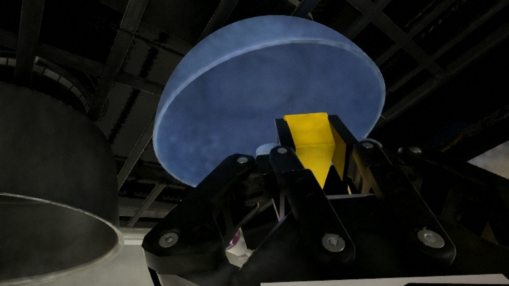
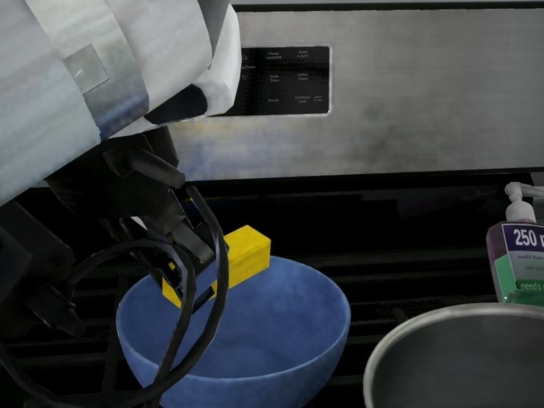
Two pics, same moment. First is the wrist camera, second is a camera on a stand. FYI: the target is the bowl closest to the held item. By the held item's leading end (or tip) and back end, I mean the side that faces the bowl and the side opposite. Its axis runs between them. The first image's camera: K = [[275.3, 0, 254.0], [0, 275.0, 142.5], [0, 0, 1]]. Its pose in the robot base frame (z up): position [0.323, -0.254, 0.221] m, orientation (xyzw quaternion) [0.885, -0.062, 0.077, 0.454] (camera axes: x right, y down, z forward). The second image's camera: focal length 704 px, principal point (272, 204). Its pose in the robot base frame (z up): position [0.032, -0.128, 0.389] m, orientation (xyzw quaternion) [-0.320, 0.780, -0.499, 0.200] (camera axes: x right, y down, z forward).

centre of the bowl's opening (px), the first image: (272, 138)
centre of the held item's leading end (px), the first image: (298, 153)
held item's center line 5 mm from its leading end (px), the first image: (299, 159)
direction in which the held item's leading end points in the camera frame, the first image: [-0.07, -0.77, 0.63]
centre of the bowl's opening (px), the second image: (234, 308)
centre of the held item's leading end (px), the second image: (217, 280)
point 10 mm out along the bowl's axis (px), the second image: (233, 296)
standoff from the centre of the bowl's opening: 18.4 mm
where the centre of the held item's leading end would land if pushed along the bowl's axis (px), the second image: (218, 301)
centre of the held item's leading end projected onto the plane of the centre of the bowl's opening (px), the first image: (291, 133)
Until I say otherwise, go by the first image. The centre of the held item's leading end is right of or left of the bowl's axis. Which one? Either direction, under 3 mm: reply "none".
right
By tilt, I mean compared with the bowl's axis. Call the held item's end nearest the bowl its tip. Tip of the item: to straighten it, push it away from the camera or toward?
Toward
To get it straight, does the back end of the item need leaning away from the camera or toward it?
Away from the camera
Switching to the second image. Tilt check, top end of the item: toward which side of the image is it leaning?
Right
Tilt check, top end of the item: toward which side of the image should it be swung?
Left
